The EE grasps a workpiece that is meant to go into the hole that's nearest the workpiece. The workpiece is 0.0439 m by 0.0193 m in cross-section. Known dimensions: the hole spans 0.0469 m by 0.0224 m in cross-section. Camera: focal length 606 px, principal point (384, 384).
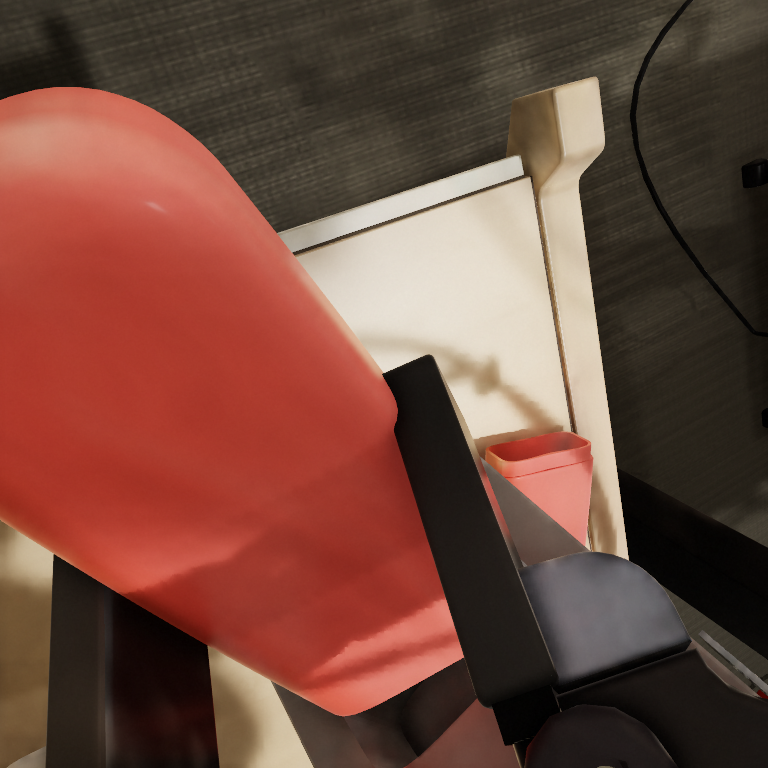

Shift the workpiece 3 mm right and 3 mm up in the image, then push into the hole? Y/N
No. That move goes the wrong way. Swing the workpiece's rear end 3.7° left, pivoting on its leading end. Twist it 14.4° counterclockwise, as seen from its rear end. Shift the workpiece 3 mm right and 3 mm down in the image. Then slide it straight in.
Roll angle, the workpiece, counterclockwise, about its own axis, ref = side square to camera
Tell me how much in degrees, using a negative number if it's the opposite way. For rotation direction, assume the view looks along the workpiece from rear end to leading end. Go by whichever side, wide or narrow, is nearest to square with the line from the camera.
-23.4
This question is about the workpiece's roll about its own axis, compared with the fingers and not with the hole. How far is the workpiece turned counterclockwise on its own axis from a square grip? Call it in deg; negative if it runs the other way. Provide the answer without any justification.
8.5
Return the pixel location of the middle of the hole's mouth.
(442, 649)
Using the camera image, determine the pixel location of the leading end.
(417, 626)
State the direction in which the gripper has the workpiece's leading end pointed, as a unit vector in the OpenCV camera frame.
[0.38, 0.60, 0.70]
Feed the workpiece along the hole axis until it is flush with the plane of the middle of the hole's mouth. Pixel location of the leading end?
(427, 633)
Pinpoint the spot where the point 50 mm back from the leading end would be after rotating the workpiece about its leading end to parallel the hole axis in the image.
(270, 526)
